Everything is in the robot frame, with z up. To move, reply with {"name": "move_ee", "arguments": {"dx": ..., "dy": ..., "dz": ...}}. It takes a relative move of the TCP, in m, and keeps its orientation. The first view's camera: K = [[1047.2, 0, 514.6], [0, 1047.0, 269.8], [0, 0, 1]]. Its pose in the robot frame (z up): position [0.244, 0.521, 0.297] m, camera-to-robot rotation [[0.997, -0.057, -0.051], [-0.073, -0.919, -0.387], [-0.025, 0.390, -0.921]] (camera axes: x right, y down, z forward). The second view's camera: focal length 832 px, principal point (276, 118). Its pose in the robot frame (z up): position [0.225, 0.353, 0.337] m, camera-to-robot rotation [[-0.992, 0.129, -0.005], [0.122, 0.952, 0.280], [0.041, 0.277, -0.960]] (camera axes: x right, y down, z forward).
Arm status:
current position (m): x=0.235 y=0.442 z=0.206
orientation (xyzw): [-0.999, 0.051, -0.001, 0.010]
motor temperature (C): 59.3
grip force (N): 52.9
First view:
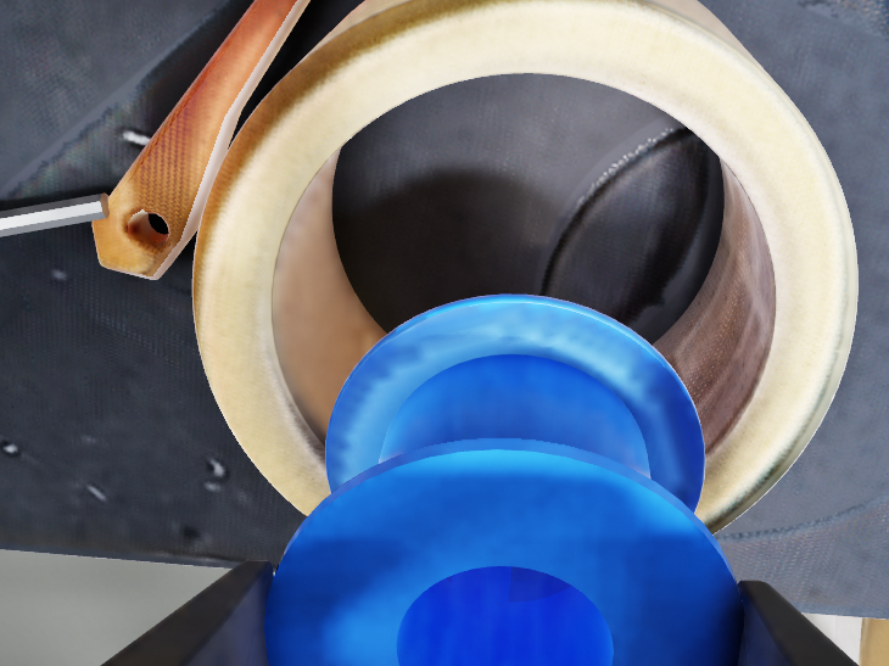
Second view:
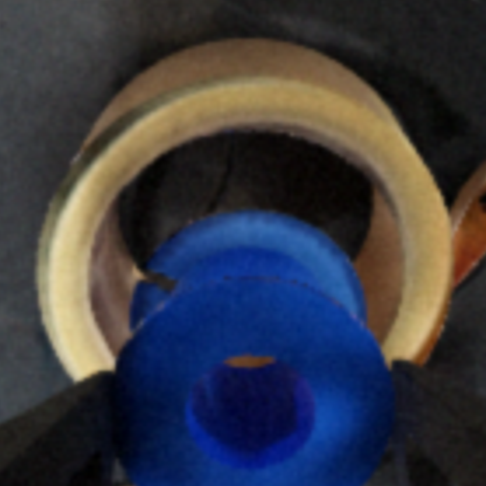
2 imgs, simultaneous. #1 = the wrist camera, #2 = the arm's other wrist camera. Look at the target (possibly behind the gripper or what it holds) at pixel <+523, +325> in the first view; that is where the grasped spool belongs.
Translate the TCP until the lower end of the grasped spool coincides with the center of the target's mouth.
{"name": "move_ee", "arguments": {"dx": 0.001, "dy": 0.006, "dz": -0.029}}
